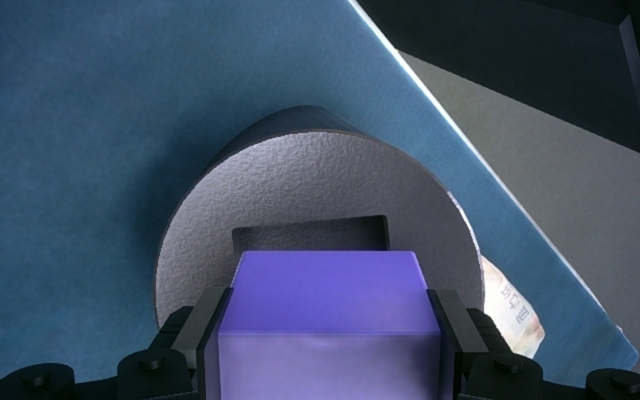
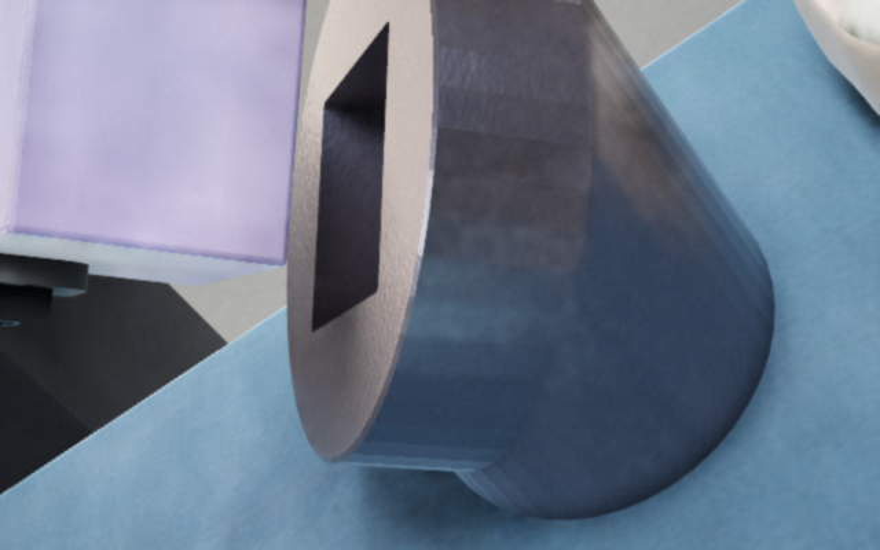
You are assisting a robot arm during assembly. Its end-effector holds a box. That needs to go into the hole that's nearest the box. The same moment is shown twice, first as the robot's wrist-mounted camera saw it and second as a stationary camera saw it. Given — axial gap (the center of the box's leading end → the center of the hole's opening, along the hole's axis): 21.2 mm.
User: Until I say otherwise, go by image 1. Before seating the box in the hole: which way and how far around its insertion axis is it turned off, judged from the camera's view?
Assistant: clockwise 5°
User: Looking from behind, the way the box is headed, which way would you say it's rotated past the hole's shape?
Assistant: Clockwise.
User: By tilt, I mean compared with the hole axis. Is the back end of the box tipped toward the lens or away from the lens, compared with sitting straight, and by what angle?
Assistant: Away from the lens, 10°
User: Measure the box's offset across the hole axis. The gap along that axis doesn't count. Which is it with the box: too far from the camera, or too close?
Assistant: Too far from the camera, 3.3 mm.
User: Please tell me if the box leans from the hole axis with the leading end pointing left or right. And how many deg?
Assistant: left, 1°
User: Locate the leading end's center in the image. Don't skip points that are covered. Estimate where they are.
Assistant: (330, 326)
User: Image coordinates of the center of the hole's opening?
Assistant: (318, 296)
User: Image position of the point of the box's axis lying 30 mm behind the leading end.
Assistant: (331, 381)
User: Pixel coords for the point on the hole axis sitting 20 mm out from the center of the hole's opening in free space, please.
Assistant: (316, 314)
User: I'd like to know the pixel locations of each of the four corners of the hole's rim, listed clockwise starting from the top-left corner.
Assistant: (231, 228), (389, 213), (402, 363), (248, 376)
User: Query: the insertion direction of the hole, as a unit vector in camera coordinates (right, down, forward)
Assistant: [0.02, -0.11, 0.99]
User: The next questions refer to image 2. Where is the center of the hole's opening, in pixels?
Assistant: (348, 185)
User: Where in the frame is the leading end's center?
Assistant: (250, 149)
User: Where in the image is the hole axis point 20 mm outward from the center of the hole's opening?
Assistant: (251, 174)
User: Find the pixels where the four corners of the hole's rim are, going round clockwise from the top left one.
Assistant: (389, 19), (378, 291), (311, 333), (323, 99)
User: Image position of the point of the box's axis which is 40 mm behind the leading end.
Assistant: (48, 116)
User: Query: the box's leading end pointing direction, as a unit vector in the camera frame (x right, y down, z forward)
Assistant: [0.88, 0.11, 0.46]
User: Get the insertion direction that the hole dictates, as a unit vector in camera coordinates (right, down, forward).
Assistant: [0.95, 0.10, 0.30]
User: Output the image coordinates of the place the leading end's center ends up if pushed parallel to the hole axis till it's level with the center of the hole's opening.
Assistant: (354, 162)
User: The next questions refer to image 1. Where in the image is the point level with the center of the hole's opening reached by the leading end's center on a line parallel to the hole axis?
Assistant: (330, 306)
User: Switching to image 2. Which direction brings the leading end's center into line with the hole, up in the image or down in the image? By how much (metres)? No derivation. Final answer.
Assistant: down, 0.0049 m
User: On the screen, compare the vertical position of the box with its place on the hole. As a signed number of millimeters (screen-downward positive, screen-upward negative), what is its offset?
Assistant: -4.9 mm
